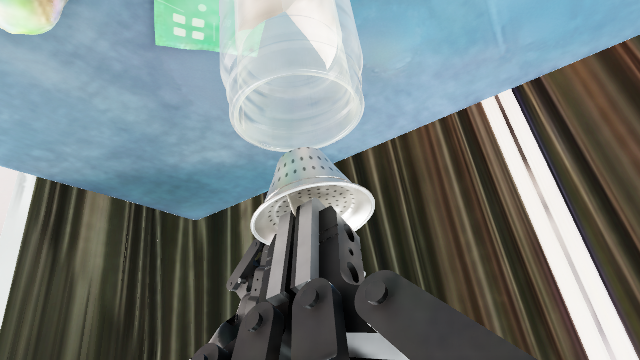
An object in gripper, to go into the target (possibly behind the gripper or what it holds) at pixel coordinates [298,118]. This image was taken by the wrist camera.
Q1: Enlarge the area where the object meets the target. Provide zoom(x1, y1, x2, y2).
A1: zoom(160, 0, 390, 230)
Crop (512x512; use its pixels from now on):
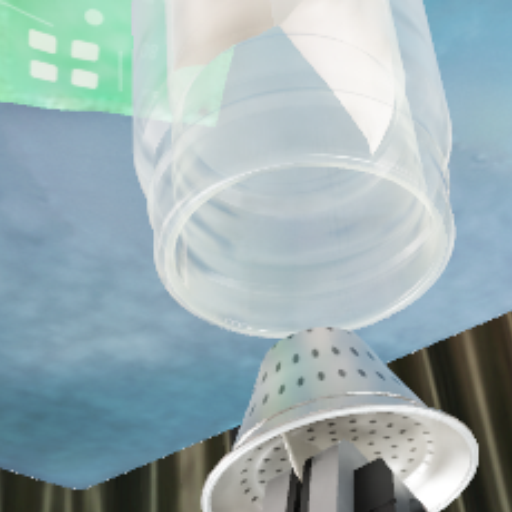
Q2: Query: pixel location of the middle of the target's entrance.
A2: (308, 262)
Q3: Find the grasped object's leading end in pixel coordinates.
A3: (315, 362)
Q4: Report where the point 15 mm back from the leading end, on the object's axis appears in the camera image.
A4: (330, 429)
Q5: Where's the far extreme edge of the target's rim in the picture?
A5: (315, 331)
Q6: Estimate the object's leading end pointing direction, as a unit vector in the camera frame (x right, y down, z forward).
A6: [-0.20, -0.80, 0.56]
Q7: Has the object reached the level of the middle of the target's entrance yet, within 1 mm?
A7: no
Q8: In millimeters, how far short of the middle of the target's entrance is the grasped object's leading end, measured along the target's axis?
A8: 17.2 mm
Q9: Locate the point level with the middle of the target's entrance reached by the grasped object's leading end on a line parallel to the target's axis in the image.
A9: (306, 286)
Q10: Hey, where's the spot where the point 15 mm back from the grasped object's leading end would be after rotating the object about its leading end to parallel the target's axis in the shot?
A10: (323, 436)
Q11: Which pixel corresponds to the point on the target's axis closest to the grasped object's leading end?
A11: (317, 341)
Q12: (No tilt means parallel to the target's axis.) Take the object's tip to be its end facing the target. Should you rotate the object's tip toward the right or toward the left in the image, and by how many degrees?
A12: Toward the right, 5°
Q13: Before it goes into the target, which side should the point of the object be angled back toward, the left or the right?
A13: It should be angled back toward the right.
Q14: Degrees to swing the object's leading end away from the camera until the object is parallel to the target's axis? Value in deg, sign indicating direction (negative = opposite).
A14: -8
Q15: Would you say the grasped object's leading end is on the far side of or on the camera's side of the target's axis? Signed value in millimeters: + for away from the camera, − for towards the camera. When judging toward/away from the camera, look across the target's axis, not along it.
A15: 7.4
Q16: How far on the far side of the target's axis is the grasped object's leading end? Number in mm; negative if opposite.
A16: 7.4
